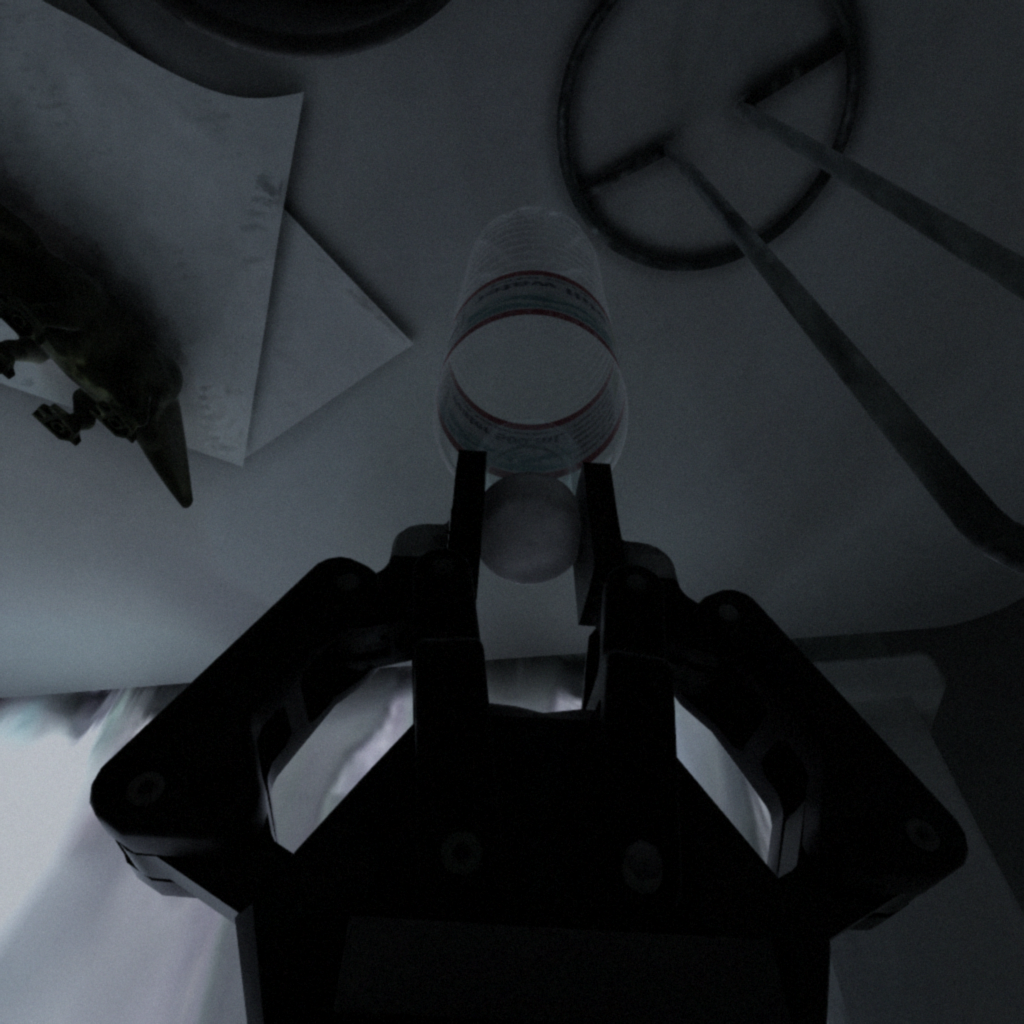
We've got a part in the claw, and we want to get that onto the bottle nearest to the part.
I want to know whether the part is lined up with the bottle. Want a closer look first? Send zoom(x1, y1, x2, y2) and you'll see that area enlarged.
zoom(440, 400, 620, 580)
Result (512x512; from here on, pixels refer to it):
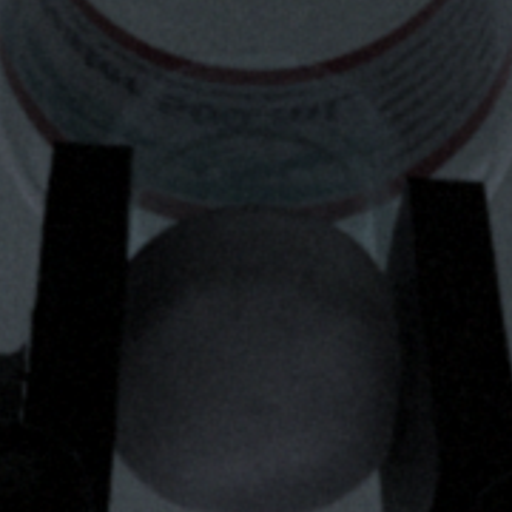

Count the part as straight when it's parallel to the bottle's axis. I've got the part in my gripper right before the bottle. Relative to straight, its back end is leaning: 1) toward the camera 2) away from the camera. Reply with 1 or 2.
1
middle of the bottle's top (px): [252, 239]
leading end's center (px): [250, 340]
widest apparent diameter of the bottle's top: 287 px
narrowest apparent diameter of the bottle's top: 229 px
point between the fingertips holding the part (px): [255, 237]
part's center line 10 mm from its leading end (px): [254, 396]
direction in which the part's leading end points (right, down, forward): [-0.02, -0.47, 0.88]
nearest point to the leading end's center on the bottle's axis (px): [251, 339]
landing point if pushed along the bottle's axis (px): [251, 241]
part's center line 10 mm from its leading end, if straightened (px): [249, 412]
